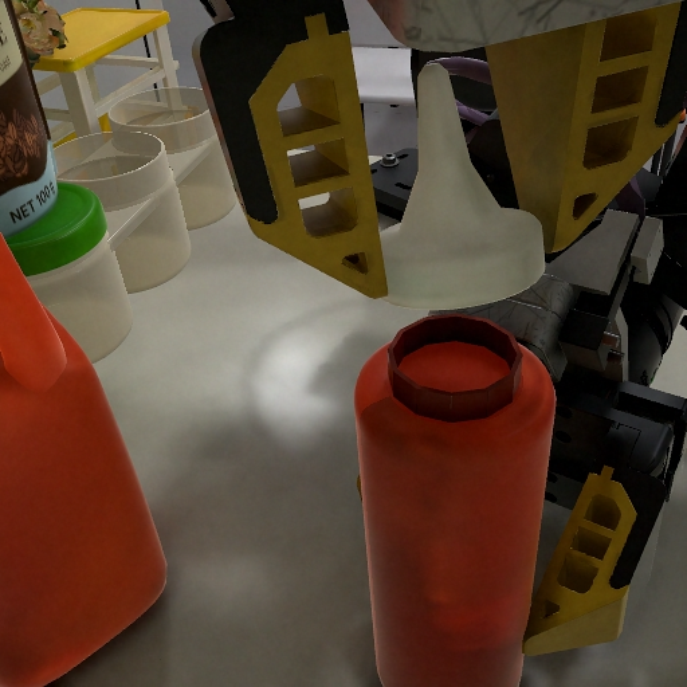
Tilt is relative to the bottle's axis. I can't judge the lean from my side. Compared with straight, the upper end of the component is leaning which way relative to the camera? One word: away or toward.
away

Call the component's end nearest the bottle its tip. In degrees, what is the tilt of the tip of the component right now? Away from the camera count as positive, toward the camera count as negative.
-14°

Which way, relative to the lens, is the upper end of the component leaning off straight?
Away from the lens

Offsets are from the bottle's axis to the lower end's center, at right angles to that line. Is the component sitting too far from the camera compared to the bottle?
No

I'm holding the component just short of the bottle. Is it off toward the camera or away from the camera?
It's off toward the camera.

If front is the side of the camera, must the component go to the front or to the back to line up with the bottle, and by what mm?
To the back, 1.8 mm.

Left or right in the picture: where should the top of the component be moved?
Right
